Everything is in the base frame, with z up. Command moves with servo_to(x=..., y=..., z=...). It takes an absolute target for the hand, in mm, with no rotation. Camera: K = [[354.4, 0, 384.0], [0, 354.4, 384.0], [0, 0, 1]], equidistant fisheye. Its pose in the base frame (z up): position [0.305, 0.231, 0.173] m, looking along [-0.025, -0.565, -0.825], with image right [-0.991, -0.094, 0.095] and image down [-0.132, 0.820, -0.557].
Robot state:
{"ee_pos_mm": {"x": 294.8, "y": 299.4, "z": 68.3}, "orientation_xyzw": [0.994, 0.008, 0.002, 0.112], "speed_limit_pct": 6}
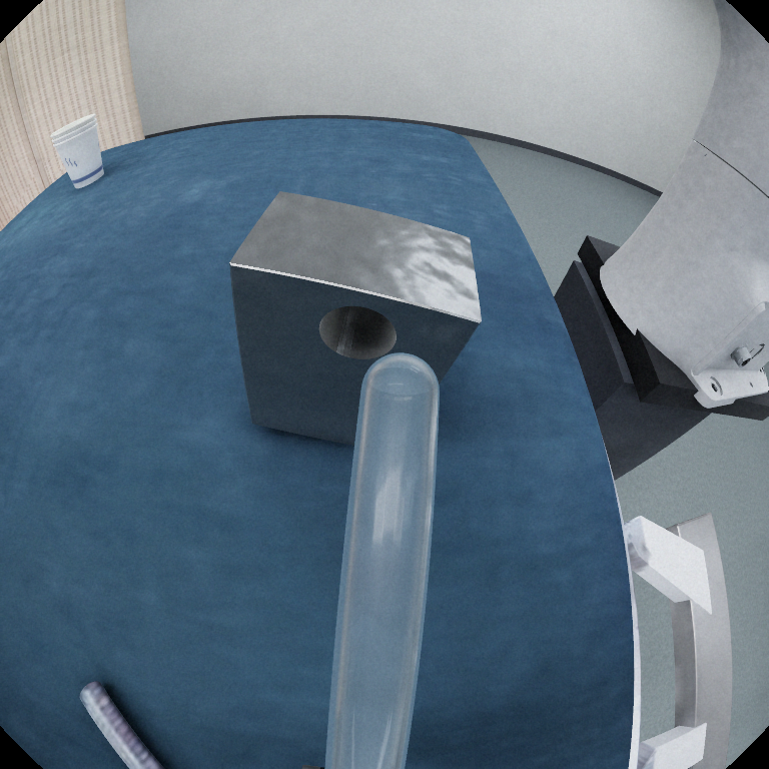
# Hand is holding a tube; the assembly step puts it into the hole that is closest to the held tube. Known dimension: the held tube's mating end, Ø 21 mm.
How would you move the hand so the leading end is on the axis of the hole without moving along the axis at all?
servo_to(x=308.2, y=299.4, z=70.9)
